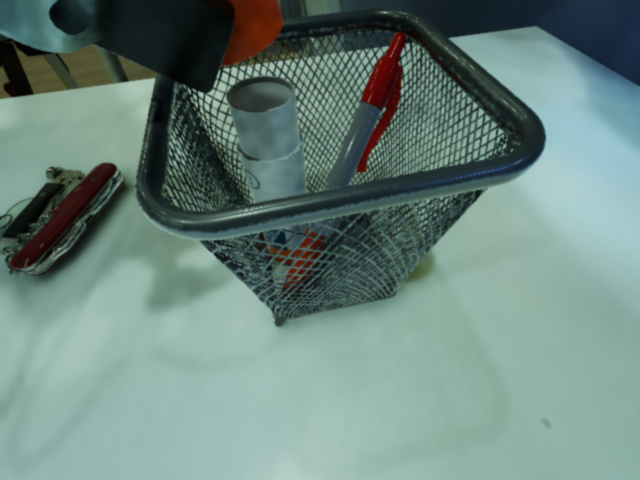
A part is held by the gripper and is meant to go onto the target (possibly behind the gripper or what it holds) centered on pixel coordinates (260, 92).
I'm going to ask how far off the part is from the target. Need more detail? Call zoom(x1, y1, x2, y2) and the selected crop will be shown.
zoom(150, 10, 310, 170)
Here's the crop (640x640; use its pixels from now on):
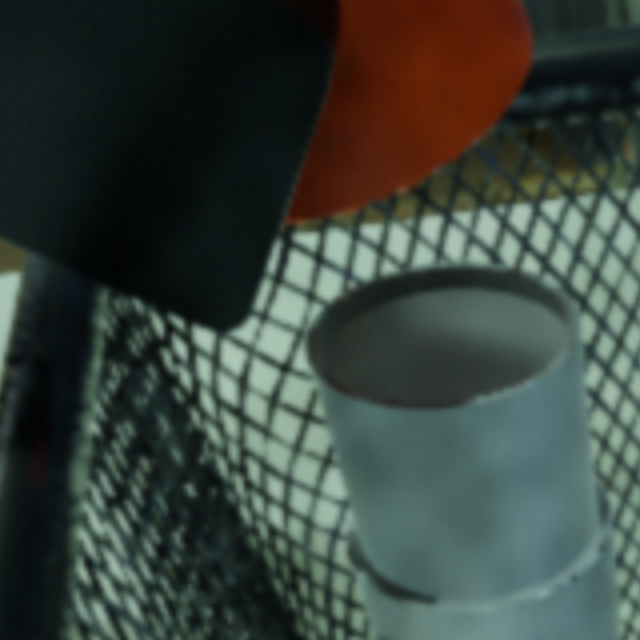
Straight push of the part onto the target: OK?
Not yet. Tilt the part's top 13 degrees right and 5 degrees to the far side, pivoting on its bottom. Shift the part 3.2 mm right and 2.1 mm to the far side. Then guide it straight on.
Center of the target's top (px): (443, 329)
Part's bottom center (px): (353, 102)
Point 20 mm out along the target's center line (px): (389, 50)
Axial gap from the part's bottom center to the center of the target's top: 17.9 mm
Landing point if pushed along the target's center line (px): (408, 347)
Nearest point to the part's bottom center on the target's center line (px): (396, 85)
